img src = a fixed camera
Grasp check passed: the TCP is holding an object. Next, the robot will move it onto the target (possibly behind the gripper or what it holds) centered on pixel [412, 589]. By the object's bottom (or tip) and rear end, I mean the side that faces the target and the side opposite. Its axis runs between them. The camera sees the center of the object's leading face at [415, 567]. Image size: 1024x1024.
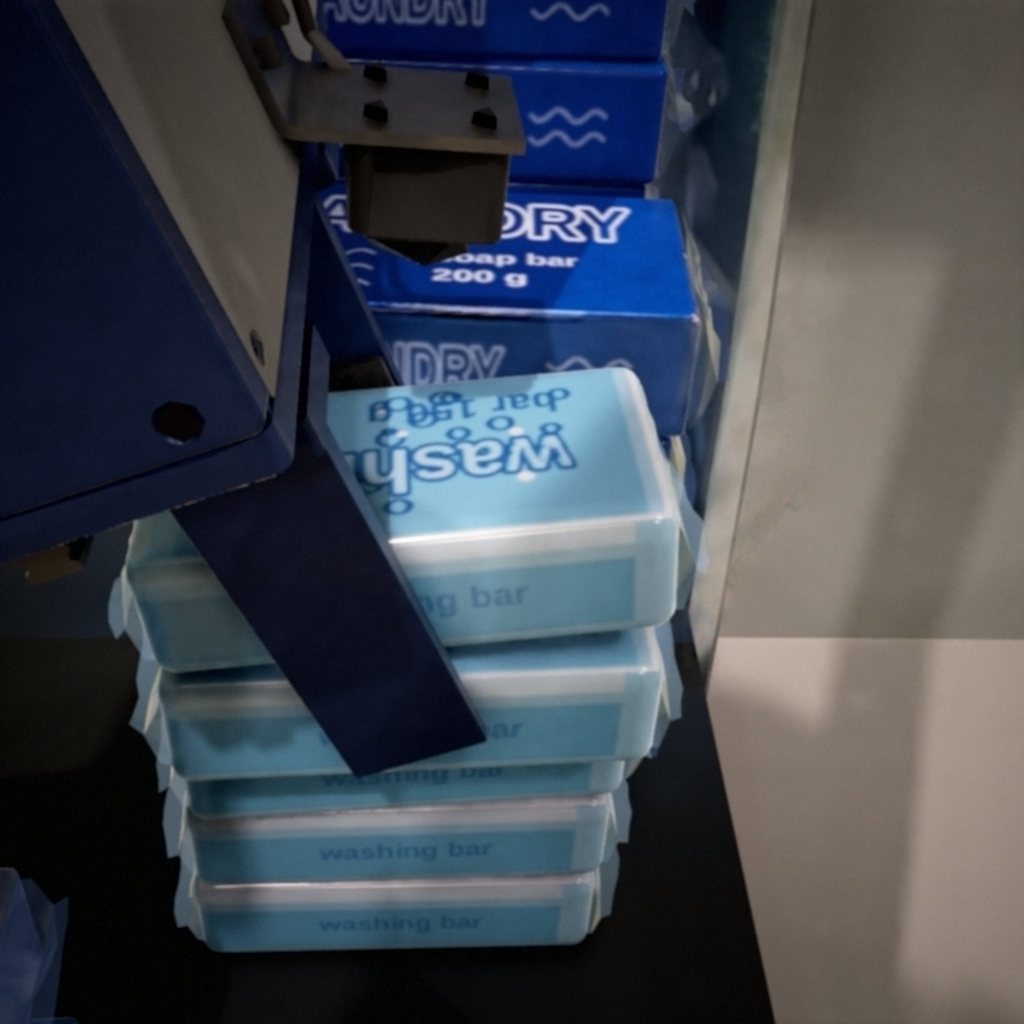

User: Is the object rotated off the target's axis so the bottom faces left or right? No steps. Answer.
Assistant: Right

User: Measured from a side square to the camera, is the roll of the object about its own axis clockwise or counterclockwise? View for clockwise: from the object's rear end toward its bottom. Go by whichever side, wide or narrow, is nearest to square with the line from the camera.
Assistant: Clockwise

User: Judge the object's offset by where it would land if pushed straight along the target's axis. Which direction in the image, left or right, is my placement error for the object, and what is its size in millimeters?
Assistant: Right, 0.7 mm

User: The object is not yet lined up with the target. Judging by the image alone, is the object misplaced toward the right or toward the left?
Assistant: Toward the right

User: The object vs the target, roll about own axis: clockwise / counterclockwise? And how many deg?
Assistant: Clockwise, 1 degree

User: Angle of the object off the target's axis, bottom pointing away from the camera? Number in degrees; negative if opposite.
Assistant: +1

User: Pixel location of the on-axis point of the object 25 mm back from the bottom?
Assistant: [402, 468]

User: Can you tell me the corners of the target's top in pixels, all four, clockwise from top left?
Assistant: [187, 521], [620, 510], [661, 664], [161, 684]

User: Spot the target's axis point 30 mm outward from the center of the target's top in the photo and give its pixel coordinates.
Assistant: [411, 470]

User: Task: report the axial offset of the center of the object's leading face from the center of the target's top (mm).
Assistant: 6.1 mm

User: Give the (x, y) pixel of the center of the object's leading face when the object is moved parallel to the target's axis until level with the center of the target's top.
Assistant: [415, 590]
